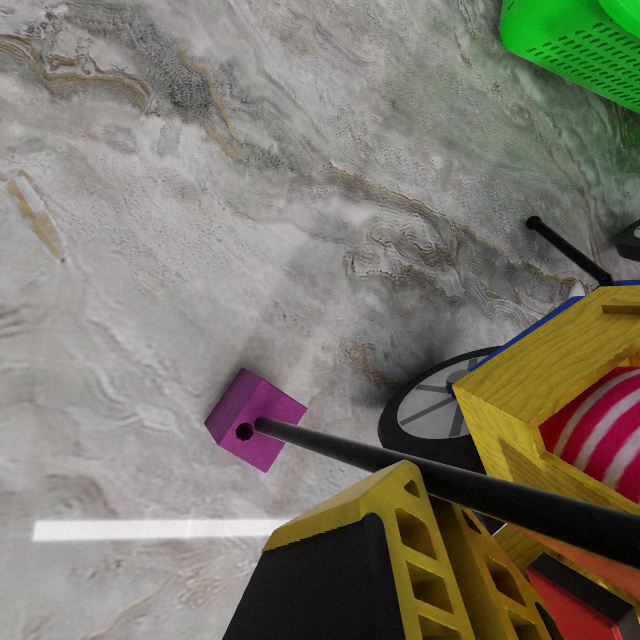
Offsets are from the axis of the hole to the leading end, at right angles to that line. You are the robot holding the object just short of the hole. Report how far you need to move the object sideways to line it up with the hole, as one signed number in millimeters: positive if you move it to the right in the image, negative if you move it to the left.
-8 mm
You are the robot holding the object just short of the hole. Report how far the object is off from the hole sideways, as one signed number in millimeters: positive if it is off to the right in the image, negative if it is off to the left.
+8 mm
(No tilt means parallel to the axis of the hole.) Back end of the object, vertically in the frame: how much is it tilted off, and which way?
7°, up
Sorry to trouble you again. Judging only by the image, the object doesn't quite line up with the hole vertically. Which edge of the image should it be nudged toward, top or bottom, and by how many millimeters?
Bottom, 4 mm
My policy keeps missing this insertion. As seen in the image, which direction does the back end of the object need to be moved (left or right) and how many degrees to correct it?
Left, 4 degrees
